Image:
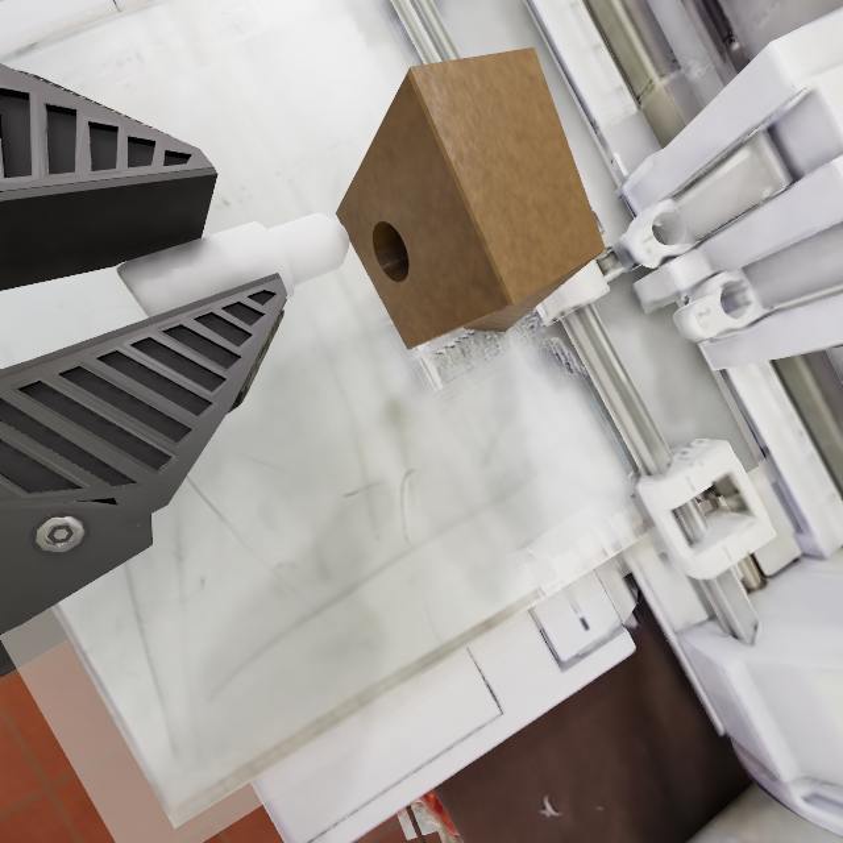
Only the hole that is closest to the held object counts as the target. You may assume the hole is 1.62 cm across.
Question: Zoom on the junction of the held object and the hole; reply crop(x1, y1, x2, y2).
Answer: crop(90, 20, 460, 390)
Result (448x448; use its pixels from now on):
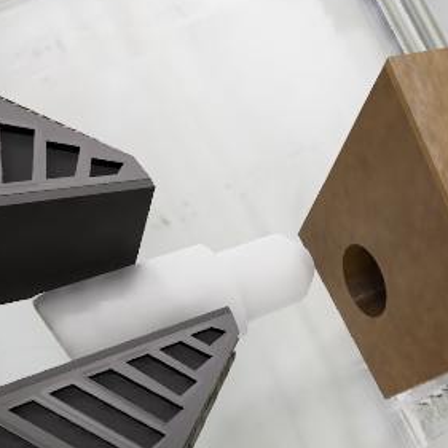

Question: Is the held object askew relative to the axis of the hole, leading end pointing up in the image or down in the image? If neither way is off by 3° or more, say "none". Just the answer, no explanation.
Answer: none

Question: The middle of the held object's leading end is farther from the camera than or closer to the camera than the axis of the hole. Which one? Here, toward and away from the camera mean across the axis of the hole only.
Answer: farther

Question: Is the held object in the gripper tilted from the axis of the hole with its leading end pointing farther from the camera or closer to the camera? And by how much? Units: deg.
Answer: farther, 1°

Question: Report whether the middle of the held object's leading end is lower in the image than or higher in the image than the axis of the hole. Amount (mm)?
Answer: higher, 8.3 mm

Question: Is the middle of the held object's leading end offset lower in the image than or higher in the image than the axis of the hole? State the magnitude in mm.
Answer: higher, 8.3 mm
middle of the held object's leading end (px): (307, 261)
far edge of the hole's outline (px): (347, 287)
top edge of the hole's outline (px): (350, 244)
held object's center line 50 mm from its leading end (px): (76, 347)
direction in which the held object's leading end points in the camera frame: [0.73, -0.53, 0.43]
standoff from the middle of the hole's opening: 8.2 mm
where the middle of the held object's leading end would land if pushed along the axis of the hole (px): (336, 250)
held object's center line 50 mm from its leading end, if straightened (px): (76, 348)
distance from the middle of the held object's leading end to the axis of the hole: 10.6 mm
